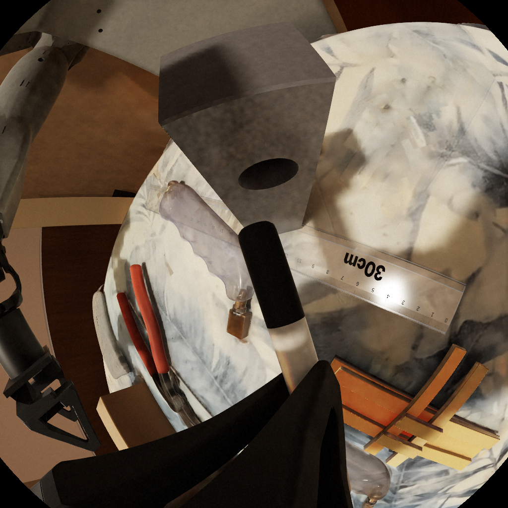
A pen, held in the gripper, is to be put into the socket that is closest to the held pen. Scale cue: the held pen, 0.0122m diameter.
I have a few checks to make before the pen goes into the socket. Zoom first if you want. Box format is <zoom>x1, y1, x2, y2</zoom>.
<zoom>110, 90, 370, 350</zoom>
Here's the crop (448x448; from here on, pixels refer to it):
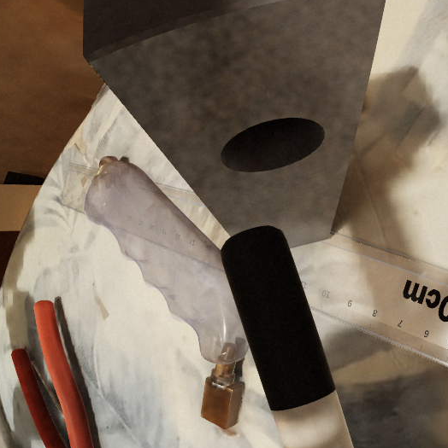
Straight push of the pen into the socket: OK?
No. Swing the pen's rear end 5° to the left, pivoting on its leading end. Shift the pen 7.9 mm to the right and 9.1 mm nearer to the camera. Then push it straight in.
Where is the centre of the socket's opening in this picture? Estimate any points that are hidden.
(273,147)
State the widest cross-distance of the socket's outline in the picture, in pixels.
107 px
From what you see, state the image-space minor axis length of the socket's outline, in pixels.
48 px
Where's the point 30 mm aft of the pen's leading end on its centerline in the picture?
(302,395)
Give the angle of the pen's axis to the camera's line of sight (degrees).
75°
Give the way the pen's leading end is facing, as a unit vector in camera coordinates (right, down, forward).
[-0.31, -0.94, 0.15]
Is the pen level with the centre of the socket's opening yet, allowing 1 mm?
no
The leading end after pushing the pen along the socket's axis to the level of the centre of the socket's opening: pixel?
(235,179)
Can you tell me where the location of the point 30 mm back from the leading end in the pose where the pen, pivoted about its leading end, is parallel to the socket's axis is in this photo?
(288,399)
